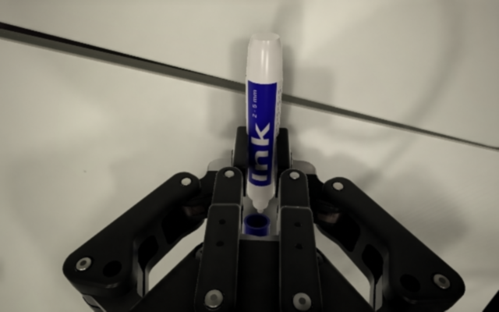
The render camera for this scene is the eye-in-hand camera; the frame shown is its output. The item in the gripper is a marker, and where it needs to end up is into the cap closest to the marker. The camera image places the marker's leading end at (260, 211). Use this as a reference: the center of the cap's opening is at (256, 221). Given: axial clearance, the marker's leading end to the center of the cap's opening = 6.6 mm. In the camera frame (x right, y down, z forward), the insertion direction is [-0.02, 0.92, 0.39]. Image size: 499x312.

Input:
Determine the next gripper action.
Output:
Swing the marker's tail end 16 deg away from the camera, pivoting on its leading end. Shift the marker 2.1 mm left and 2.5 mm towards the camera. Then guide it straight in.
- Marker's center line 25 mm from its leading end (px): (261, 185)
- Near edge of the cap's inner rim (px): (256, 227)
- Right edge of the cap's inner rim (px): (267, 221)
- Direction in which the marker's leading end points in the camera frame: [0.00, 0.78, 0.63]
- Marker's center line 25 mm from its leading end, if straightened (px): (261, 178)
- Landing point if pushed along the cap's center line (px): (259, 219)
